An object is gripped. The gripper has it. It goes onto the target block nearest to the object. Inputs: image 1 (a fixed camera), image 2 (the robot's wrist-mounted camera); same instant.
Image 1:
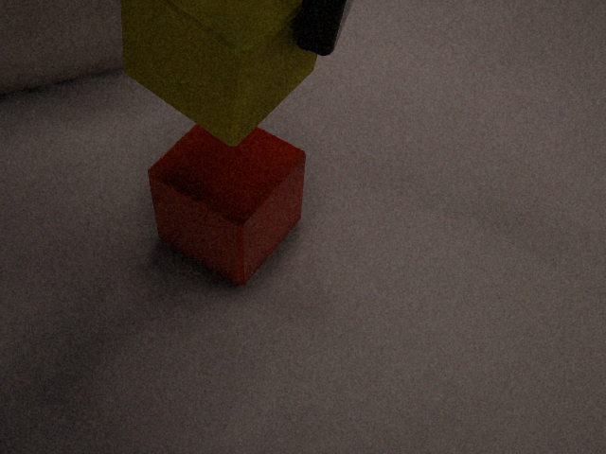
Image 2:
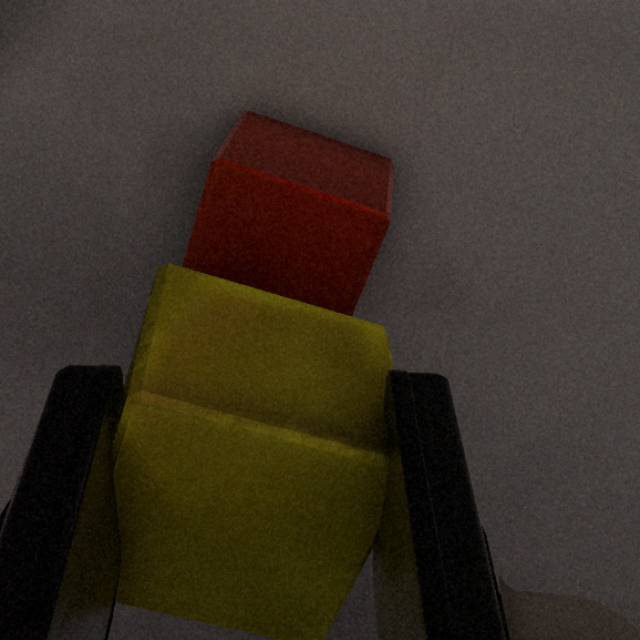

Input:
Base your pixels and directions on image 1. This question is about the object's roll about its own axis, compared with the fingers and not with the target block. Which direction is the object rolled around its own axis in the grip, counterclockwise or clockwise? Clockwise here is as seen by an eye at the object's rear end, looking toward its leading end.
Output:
Clockwise
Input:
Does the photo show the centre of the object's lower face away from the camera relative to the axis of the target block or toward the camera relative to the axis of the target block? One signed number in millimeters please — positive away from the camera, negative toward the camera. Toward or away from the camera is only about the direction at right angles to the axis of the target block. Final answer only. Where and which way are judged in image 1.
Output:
-2
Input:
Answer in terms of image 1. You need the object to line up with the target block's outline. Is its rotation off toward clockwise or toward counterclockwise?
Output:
It's off toward clockwise.
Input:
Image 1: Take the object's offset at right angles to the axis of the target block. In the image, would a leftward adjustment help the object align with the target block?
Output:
No
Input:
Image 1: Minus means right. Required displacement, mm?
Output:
-1 mm
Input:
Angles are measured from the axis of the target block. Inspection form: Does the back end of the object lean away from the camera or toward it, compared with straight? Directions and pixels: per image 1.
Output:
The back end leans 5.9° toward the camera.
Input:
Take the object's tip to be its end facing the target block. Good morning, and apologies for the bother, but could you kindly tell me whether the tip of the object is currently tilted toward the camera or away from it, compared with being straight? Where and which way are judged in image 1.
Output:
Away
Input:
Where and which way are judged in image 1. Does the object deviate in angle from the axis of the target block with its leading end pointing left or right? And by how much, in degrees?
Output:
Left, 6.1 deg
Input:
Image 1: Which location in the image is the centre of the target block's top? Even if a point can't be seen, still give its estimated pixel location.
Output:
(227, 160)
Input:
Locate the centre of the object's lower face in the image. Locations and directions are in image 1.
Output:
(220, 70)
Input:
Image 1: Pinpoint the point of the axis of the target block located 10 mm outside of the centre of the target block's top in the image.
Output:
(226, 133)
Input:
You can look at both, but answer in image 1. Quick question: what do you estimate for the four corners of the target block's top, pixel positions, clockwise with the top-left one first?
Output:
(143, 171), (215, 101), (309, 150), (241, 227)
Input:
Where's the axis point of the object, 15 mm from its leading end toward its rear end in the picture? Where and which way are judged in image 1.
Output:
(226, 20)
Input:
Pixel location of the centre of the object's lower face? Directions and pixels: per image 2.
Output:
(242, 385)
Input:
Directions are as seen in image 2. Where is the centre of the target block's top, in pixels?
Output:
(275, 268)
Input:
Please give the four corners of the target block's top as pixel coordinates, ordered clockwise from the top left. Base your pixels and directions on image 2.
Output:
(210, 155), (393, 217), (332, 369), (167, 315)
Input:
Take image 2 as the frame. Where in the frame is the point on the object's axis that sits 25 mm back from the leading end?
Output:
(236, 517)
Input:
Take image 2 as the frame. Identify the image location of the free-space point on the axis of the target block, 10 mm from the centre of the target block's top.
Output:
(266, 296)
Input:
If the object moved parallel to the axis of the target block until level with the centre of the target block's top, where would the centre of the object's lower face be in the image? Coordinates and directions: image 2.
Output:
(275, 281)
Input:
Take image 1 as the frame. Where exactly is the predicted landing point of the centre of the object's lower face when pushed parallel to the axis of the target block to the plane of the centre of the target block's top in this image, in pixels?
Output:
(225, 167)
